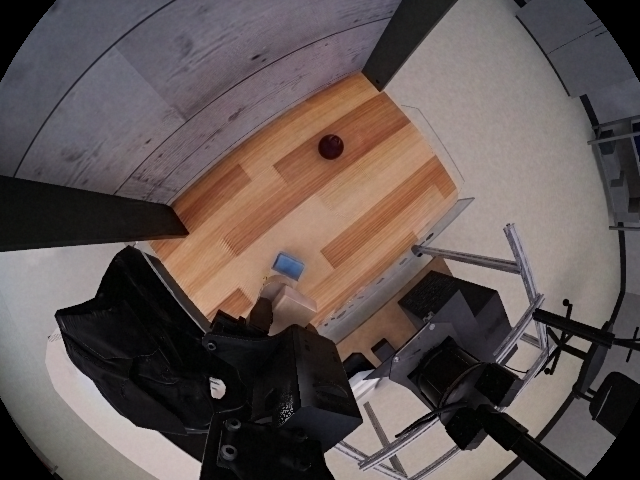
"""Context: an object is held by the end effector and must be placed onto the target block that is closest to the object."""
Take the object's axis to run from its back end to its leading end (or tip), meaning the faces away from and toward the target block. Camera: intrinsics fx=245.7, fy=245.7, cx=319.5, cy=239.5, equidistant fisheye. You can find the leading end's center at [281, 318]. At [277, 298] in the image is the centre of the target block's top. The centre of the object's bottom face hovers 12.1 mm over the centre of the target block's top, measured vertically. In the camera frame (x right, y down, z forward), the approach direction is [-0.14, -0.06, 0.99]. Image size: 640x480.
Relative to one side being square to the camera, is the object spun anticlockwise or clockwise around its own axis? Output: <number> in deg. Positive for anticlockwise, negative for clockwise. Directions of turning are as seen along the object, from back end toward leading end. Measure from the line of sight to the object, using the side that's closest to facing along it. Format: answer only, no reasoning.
-25
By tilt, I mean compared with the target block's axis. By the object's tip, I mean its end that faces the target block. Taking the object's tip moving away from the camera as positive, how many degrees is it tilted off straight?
-18°
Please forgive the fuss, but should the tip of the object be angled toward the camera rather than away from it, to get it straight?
No
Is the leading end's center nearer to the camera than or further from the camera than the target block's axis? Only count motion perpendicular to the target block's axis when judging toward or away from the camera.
Further
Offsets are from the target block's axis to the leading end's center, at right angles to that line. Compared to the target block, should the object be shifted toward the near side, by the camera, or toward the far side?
Toward the near side, 13.3 mm.
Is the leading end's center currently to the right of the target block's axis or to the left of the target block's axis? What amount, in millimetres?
4.6 mm right
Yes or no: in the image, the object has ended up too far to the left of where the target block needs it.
No
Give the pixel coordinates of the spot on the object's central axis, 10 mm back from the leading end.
[280, 326]
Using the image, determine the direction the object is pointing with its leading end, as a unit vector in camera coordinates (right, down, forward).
[-0.05, -0.36, 0.93]
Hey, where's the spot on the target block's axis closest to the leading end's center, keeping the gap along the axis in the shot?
[276, 302]
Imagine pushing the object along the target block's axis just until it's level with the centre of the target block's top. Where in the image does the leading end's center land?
[281, 313]
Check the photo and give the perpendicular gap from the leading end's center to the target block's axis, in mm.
14.1
